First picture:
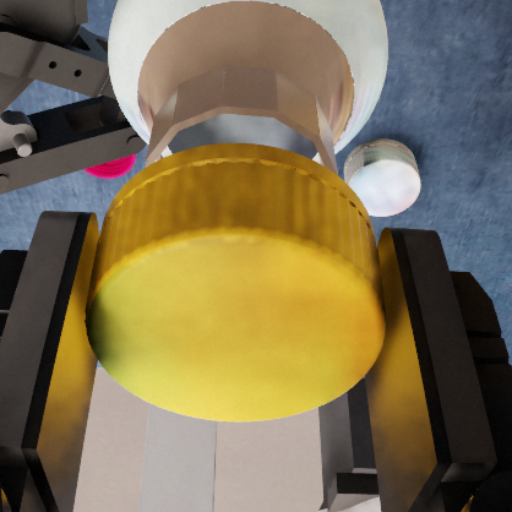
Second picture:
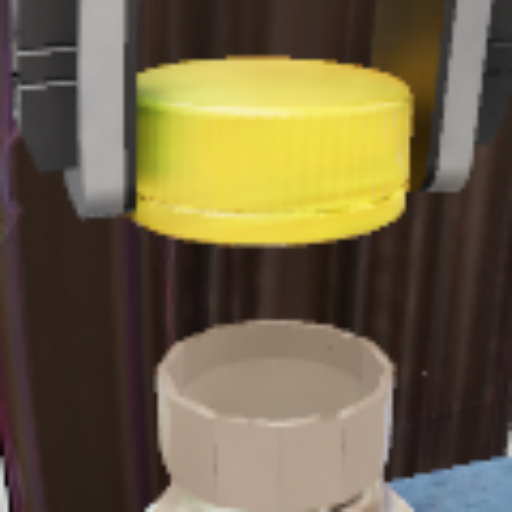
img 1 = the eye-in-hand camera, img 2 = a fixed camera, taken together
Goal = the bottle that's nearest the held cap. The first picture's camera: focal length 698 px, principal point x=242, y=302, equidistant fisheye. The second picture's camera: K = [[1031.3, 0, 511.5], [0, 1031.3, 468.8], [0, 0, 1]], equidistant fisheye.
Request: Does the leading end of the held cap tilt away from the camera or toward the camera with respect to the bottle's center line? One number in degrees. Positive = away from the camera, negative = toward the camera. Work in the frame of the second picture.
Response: 0
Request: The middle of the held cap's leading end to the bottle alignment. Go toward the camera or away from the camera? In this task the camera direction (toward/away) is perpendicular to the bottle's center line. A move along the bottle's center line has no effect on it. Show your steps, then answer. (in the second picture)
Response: The second picture: leading end at x=262, y=199, bottle at x=276, y=367
The first picture: leading end at x=237, y=253, bottle at x=240, y=187
Let g be the gap along the axis, d the offset away from the second picture's camera, and s the offset to the right in the second picture
s ≈ -2.5 mm
In the second picture it looks 23.0 mm out along the axis: 0.9 g + 0.44 d = 23.0
In the first picture it looks 9.3 mm out along the axis: 0.63 g - 0.73 d + 0.27 s = 9.3
Solving: g = 22.7 mm, d = 5.9 mm
So: toward
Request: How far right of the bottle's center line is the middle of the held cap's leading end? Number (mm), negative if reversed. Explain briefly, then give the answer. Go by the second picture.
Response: Leading end at x=262, y=199, bottle at x=276, y=367
Gap along the axis ≈ 22.7 mm
Pushed straight on, it lands at x=259, y=349
Its miss has a component of 17.1 px left
Scale that way ≈ 6.94 px/mm
Offset = 17.1 / 6.94 = 2.5 mm
So: -2.5
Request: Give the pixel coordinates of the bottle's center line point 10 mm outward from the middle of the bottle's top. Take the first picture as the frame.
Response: x=239, y=226
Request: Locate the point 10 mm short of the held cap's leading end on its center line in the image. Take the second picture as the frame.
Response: x=264, y=128
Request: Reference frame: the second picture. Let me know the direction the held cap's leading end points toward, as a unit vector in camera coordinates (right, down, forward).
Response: [-0.11, 0.85, 0.51]
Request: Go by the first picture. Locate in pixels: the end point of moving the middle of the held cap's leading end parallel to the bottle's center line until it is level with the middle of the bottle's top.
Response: x=239, y=158
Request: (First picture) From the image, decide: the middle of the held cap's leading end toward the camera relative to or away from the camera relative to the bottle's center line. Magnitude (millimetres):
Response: 6.4 mm toward
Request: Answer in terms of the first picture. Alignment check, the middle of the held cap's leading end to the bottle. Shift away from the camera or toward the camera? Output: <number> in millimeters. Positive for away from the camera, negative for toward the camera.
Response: 6.4
